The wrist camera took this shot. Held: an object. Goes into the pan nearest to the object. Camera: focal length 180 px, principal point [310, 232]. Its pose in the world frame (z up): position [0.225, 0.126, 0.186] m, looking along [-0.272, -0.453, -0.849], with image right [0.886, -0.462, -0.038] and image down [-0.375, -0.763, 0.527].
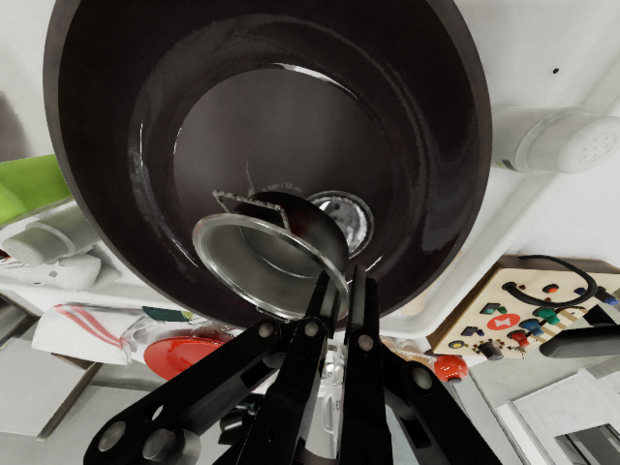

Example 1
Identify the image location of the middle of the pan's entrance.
[273, 232]
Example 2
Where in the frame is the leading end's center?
[291, 241]
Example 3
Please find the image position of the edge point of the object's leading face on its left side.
[240, 215]
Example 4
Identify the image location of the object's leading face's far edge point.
[283, 269]
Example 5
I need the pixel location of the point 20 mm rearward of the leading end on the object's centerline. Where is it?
[279, 262]
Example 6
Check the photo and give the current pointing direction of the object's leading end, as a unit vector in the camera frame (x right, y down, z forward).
[0.33, -0.66, 0.67]
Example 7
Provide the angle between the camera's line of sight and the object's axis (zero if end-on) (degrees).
52.9
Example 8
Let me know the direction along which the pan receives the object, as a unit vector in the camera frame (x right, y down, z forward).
[0.04, -0.53, 0.85]
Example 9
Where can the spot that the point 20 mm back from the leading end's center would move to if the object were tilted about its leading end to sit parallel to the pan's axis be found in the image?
[287, 258]
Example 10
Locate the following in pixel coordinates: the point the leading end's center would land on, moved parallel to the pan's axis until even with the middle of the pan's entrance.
[293, 230]
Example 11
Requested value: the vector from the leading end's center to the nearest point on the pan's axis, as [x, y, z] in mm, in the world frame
[-16.0, 6.1, 0.0]
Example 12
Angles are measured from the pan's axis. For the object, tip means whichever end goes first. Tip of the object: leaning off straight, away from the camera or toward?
Toward
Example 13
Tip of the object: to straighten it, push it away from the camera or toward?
Away
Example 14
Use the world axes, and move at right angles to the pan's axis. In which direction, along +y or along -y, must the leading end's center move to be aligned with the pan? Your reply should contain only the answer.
+y
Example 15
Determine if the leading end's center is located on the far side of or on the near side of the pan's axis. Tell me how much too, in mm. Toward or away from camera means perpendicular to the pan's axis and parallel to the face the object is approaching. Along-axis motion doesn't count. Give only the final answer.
7.4 mm to the near side
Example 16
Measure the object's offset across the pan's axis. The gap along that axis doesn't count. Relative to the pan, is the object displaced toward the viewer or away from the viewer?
Toward the viewer
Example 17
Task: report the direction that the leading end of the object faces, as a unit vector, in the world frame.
[0.36, 0.04, -0.93]
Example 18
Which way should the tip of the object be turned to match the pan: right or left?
Left
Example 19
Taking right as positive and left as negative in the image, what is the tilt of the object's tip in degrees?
12.3°
